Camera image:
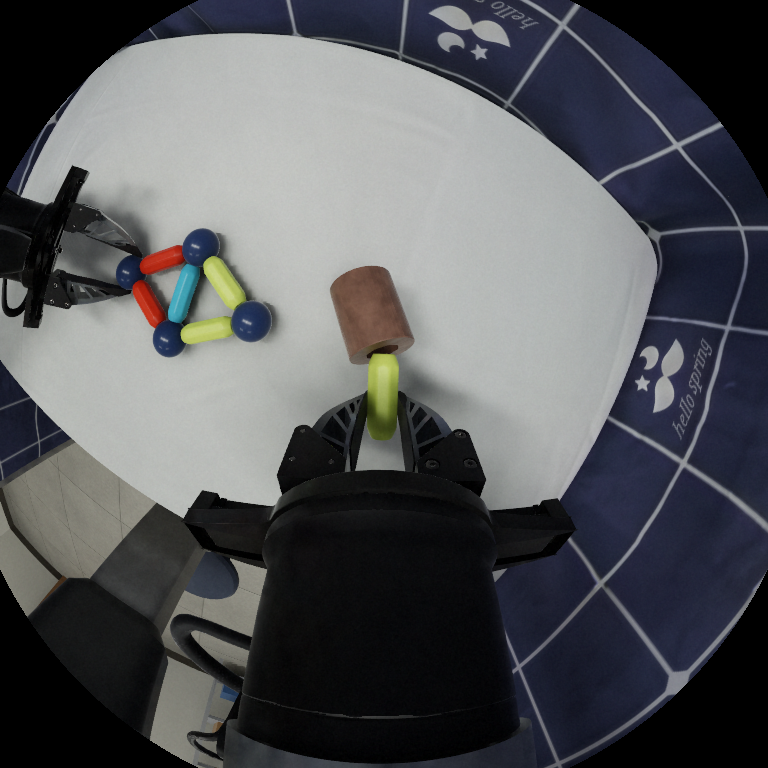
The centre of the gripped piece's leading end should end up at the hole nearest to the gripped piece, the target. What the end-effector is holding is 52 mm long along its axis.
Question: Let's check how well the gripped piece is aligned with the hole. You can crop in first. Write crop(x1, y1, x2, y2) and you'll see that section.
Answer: crop(310, 300, 480, 470)
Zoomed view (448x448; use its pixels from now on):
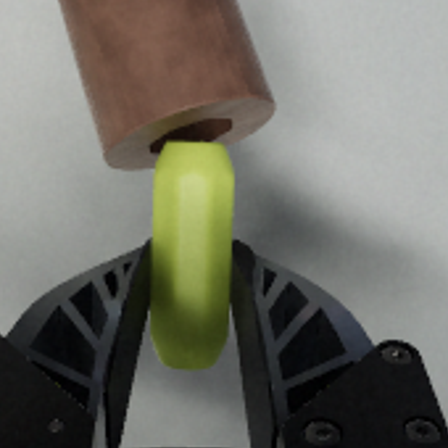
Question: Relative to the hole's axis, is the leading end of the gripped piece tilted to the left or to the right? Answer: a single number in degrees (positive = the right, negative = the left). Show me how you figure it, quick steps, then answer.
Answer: Leading end at [195, 141]
50 mm back along its center line: [188, 354]
If it were straight, that would be at [263, 353]
The difference has a component of 74.2 px to the left
At about 4.39 px/mm, that's 74.2 / 4.39 = 16.9 mm
Its rear end leans asin(16.9 / 50) = 20° that way, so its leading end points to the right
Answer: 20
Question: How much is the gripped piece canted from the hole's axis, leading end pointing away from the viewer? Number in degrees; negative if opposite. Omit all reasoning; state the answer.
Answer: -16
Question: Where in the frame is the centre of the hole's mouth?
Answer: [191, 136]
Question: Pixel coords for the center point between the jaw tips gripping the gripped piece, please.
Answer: [191, 240]
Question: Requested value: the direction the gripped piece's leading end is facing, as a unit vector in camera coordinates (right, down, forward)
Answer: [0.03, -0.99, -0.11]
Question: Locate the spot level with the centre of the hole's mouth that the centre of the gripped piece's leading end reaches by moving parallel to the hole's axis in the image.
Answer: [191, 131]
